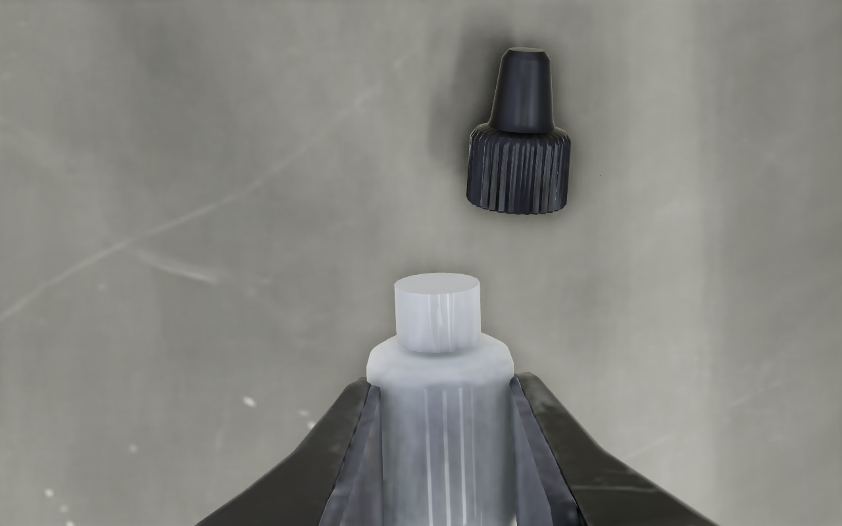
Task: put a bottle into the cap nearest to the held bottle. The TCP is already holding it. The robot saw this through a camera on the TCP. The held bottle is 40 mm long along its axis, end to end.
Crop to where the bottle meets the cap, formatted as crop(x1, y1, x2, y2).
crop(160, 36, 650, 526)
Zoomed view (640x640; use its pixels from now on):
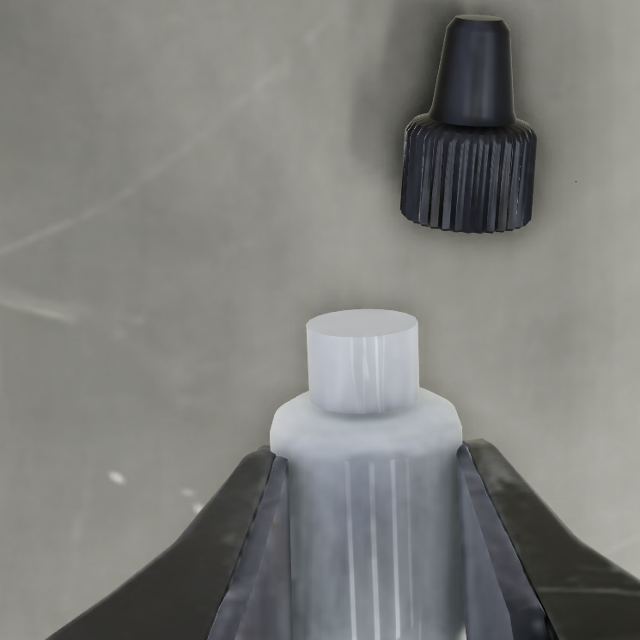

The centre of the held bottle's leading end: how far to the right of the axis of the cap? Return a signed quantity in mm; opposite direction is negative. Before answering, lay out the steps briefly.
Leading end at (361, 322), cap at (465, 216)
Gap along the axis ≈ 6.1 mm
Pushed straight in, it lands at (364, 267)
Its miss has a component of 96.9 px to the left
Scale that way ≈ 8.88 px/mm
Offset = 96.9 / 8.88 = 10.9 mm
Final answer: -10.9

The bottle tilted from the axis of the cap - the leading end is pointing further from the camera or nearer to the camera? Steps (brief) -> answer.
Leading end at (361, 322)
30 mm back along its center line: (370, 582)
If it were straight, that would be at (349, 570)
The difference has a component of 12.4 px nearer to the camera
At about 4.64 px/mm, that's 12.4 / 4.64 = 2.7 mm
Its back end leans asin(2.7 / 30) = 5° that way, so its leading end points further from the camera
Final answer: Further

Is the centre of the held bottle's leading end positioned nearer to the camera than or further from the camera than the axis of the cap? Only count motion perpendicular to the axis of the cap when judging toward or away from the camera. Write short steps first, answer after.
Leading end at (361, 322), cap at (465, 216)
Gap along the axis ≈ 6.1 mm
Pushed straight in, it lands at (364, 267)
Its miss has a component of 56.4 px nearer to the camera
Scale that way ≈ 2.49 px/mm
Offset = 56.4 / 2.49 = 22.7 mm
Final answer: Nearer
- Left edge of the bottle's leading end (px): (306, 323)
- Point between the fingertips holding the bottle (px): (368, 432)
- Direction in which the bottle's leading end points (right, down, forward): [-0.04, -0.97, -0.23]
